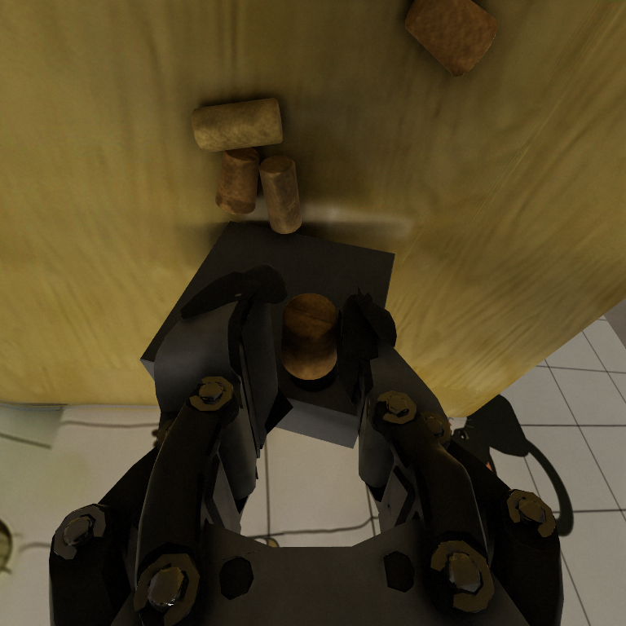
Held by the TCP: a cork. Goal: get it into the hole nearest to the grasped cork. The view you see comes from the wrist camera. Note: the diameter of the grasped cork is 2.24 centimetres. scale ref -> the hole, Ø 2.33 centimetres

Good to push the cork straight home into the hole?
No. Swing the cork's tail end 6° away from the camera, pivoting on its leading end. Move the cork 2.0 mm right and 5.9 mm away from the camera. Then push it straight in.

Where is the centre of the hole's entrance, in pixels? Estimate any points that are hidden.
[313, 368]

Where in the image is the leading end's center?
[309, 353]

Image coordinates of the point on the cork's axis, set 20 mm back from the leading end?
[309, 329]

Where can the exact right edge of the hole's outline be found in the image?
[338, 369]

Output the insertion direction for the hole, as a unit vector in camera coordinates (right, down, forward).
[-0.02, 0.61, 0.79]

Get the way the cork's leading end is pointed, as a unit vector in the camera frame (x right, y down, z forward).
[-0.02, 0.52, 0.85]

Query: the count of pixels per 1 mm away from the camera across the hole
1.9

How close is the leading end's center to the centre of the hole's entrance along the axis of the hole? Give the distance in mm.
22.0 mm

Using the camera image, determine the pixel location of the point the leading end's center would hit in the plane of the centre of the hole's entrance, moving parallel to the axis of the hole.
[308, 379]

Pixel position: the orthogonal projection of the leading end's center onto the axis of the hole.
[314, 341]
